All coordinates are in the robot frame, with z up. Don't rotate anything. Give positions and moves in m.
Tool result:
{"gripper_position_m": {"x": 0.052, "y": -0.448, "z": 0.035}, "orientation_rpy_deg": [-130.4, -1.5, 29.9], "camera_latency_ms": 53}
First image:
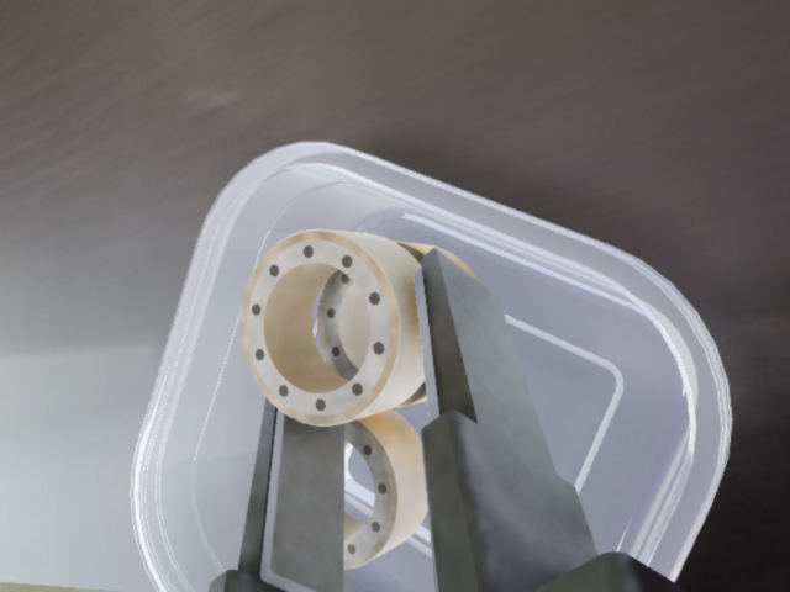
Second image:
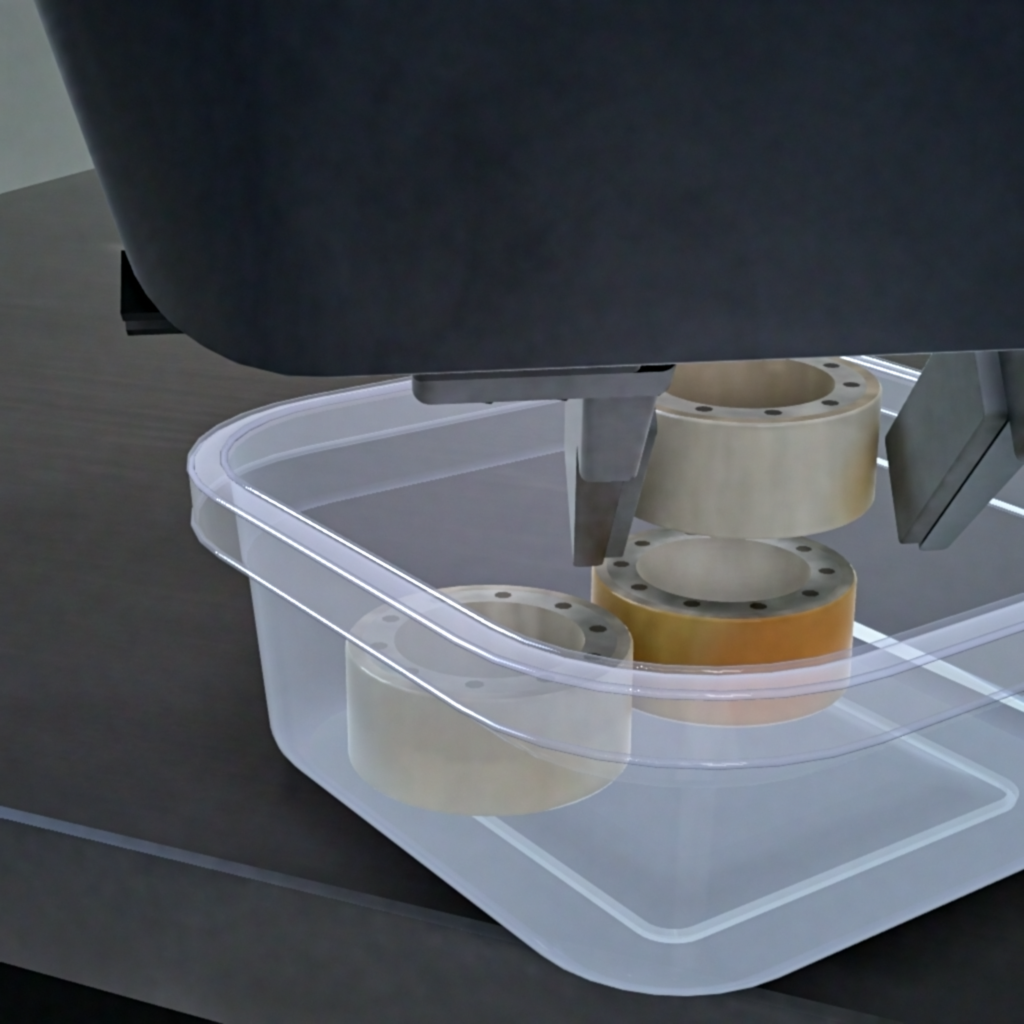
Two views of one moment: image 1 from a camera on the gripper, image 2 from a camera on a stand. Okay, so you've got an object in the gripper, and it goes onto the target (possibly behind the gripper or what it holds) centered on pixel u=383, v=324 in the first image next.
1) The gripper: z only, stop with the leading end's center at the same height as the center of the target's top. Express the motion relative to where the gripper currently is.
{"x": 0.000, "y": 0.000, "z": -0.013}
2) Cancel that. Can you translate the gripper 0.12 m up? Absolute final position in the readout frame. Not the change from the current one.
{"x": 0.052, "y": -0.448, "z": 0.155}
